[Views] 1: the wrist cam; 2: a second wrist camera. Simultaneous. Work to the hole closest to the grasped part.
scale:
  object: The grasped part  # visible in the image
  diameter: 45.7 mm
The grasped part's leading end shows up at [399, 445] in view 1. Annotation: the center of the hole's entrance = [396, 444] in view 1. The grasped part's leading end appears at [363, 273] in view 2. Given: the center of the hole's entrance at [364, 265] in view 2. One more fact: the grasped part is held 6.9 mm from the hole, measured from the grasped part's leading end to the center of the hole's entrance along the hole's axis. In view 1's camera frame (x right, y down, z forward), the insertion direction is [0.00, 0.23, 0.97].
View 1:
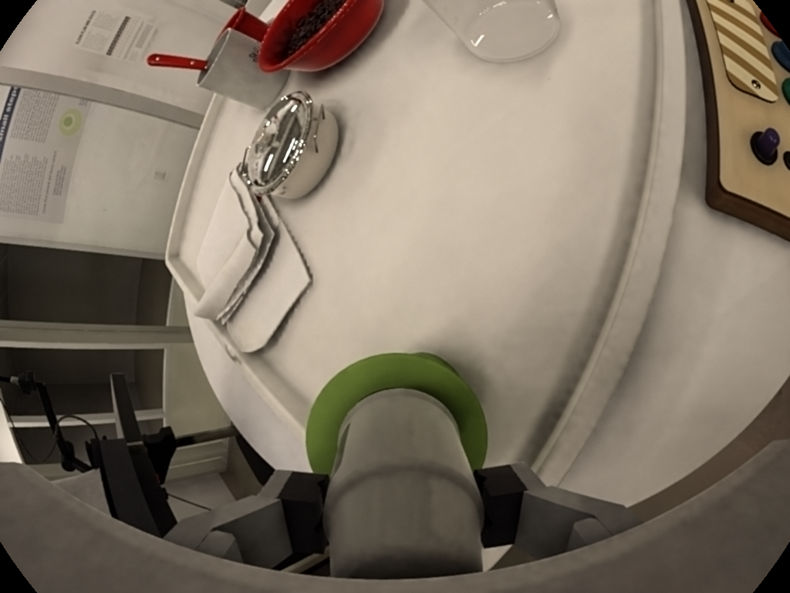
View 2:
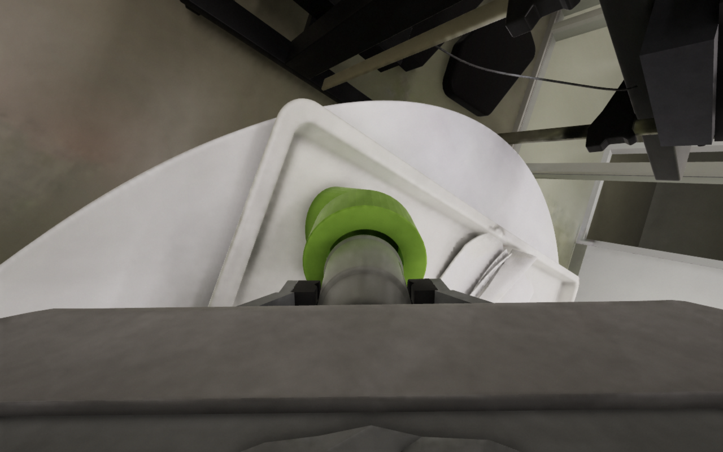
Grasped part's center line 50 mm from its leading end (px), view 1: [404, 527]
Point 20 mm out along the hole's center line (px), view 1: [397, 457]
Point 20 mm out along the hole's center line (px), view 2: [365, 283]
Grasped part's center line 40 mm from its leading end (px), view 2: [364, 301]
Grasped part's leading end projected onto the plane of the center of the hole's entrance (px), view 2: [363, 267]
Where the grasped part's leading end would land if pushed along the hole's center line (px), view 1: [398, 441]
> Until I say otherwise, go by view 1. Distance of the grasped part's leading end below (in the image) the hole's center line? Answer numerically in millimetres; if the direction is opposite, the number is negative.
-1
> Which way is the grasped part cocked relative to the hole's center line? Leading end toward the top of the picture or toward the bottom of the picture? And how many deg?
Up, 11.8 degrees
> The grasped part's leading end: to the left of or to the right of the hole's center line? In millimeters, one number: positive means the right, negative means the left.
1
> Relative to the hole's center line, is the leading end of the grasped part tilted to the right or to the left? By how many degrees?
Left, 0.6 degrees
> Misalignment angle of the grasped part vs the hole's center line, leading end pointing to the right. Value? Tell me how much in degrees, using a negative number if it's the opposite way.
-0.6
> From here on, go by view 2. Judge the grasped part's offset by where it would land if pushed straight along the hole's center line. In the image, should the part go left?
No
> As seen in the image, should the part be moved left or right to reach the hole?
Right
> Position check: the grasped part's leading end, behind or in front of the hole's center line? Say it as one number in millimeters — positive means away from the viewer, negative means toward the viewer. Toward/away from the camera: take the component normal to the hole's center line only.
1
